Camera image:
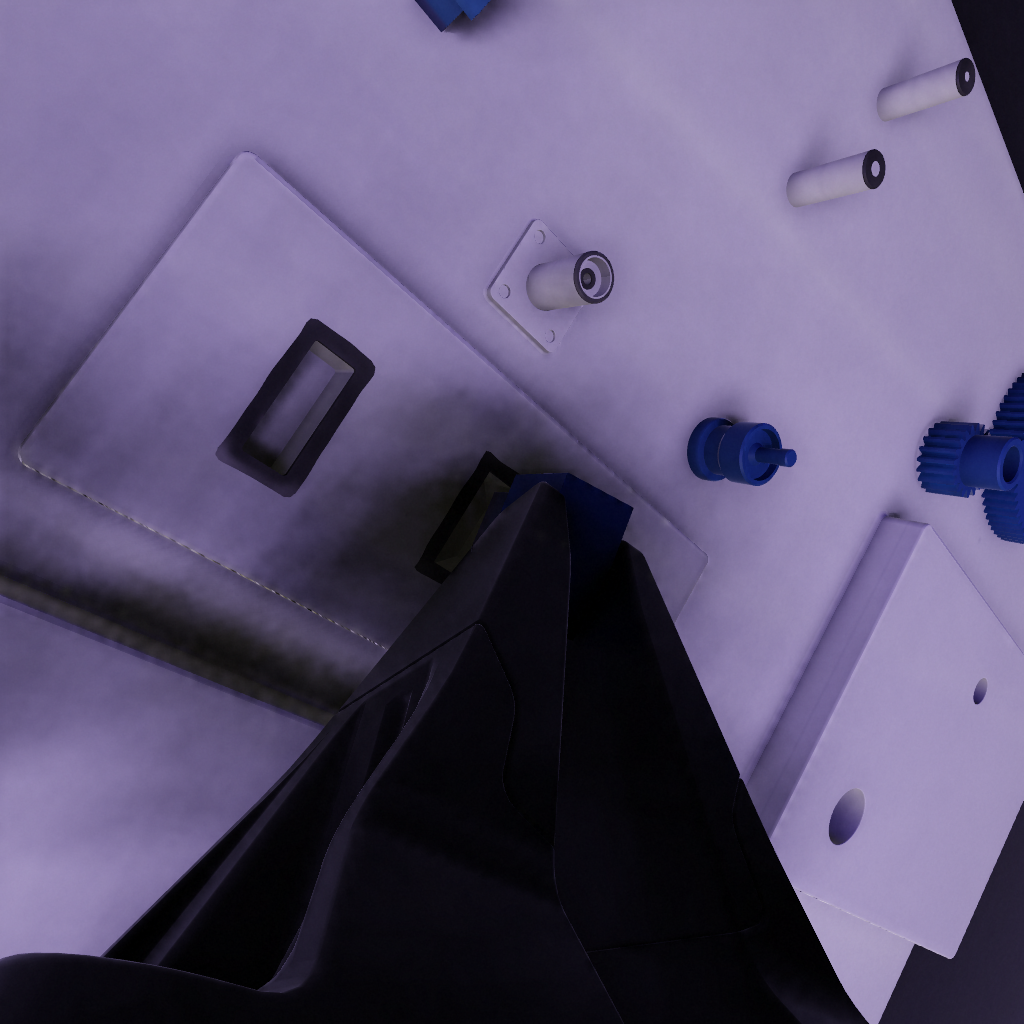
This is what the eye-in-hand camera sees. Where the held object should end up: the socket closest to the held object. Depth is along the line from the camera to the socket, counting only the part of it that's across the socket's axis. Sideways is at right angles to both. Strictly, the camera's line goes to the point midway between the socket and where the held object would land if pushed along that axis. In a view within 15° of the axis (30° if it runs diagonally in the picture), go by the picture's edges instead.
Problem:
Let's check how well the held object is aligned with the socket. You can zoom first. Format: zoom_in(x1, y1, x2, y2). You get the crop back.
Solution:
zoom_in(330, 410, 630, 710)
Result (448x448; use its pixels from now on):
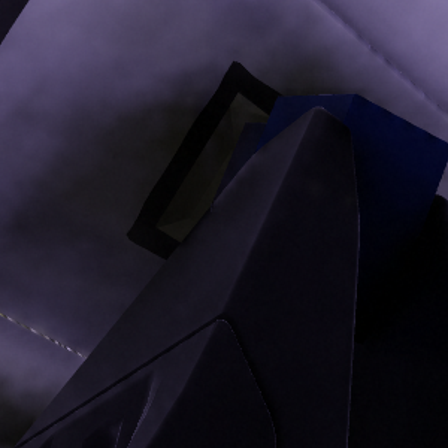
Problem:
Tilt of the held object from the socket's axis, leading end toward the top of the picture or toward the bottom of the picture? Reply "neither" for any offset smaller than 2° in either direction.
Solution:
down
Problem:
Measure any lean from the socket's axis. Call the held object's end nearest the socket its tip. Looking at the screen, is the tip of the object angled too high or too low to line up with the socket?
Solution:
Too low
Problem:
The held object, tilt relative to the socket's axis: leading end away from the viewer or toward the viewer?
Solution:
away
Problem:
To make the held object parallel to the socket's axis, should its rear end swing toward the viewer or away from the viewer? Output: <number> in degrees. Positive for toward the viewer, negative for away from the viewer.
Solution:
-8.4
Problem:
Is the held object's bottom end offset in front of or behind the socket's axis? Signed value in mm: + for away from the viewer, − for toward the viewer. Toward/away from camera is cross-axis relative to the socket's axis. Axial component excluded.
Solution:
2
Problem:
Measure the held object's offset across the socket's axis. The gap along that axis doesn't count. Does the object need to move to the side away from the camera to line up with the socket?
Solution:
No
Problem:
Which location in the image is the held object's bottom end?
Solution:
[247, 200]
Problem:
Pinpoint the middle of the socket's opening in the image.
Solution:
[228, 177]
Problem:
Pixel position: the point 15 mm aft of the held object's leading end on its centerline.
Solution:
[307, 211]
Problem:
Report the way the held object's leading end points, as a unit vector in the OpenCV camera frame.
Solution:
[-0.43, -0.03, 0.90]
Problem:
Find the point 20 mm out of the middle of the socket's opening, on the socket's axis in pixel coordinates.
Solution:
[323, 215]
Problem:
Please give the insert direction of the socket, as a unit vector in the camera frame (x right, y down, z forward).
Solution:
[-0.52, -0.17, 0.84]
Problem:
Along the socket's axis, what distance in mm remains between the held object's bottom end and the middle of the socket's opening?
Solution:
3 mm
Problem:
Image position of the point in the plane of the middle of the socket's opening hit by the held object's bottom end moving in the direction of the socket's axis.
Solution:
[236, 196]
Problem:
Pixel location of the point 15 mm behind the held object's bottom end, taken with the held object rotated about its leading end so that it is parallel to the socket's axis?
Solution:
[318, 230]
